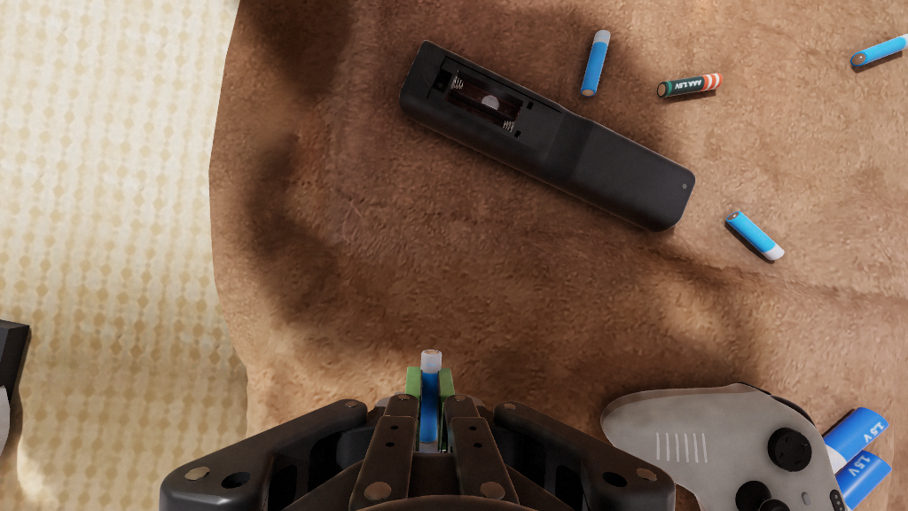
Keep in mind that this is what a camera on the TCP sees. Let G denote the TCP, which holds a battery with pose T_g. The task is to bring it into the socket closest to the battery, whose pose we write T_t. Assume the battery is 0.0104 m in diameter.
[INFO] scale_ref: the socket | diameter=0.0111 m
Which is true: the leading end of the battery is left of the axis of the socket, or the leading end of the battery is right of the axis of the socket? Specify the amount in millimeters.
0.0 mm

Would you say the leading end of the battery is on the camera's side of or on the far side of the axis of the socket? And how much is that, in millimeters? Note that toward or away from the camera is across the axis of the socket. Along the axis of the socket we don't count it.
camera's side, 3.1 mm

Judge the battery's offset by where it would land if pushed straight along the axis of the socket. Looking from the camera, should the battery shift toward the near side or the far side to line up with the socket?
Far side
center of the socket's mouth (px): [426, 438]
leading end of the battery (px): [426, 439]
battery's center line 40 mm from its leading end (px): [431, 360]
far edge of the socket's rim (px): [427, 432]
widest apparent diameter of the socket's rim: 21 px
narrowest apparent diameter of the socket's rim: 12 px
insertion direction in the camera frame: [-0.08, 1.00, -0.01]
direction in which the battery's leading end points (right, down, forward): [-0.06, 1.00, -0.02]
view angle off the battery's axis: 62°
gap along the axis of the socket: 1.0 mm
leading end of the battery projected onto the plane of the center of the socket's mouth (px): [426, 441]
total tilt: 1°
